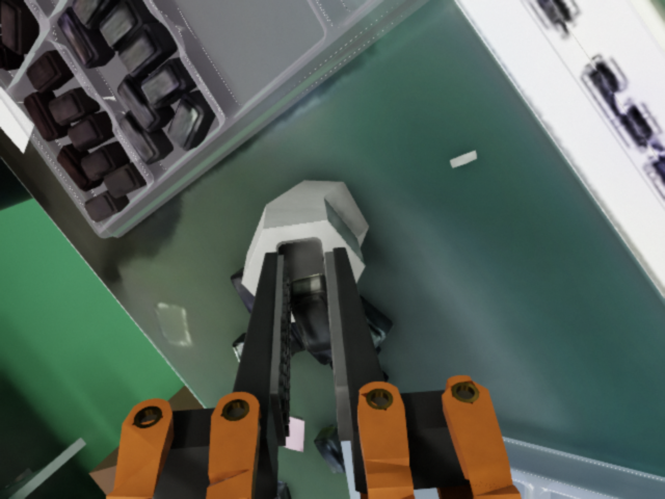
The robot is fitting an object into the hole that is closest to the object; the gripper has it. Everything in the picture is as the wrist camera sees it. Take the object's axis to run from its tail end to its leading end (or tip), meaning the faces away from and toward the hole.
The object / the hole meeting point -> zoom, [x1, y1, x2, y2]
[220, 220, 390, 390]
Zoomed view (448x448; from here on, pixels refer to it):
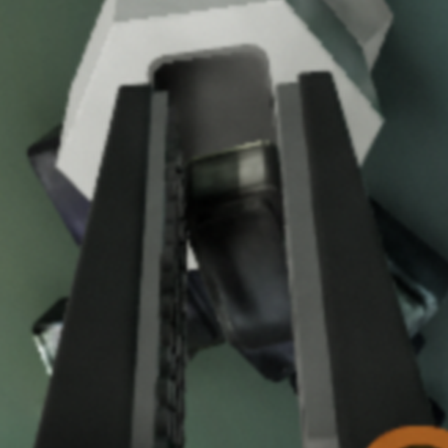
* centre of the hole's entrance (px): [220, 144]
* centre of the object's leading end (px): [252, 221]
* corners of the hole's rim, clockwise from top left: [149, 65], [262, 49], [286, 218], [180, 233]
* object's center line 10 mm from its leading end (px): [254, 266]
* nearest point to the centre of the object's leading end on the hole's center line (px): [222, 198]
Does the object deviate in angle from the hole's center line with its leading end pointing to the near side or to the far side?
near side
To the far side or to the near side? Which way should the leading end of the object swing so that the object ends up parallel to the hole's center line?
far side
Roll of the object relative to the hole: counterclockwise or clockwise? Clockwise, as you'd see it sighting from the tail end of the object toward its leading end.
counterclockwise
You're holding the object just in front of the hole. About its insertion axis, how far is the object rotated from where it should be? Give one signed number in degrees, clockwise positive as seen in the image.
-8.0°
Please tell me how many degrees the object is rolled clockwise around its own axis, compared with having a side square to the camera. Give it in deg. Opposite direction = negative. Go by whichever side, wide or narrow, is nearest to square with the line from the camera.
-13.2
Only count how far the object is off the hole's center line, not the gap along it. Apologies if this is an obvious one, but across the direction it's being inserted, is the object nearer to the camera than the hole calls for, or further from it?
further
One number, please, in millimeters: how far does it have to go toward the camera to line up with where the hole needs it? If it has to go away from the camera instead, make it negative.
+4.2 mm
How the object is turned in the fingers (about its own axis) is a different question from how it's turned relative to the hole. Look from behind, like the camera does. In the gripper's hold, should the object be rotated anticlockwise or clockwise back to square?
It should be rotated clockwise by 11.7 degrees.
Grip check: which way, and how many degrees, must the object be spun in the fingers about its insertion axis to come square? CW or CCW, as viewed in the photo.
CW 11.7°
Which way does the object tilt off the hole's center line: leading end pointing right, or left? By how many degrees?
right, 1.0°
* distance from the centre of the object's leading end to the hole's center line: 5.8 mm
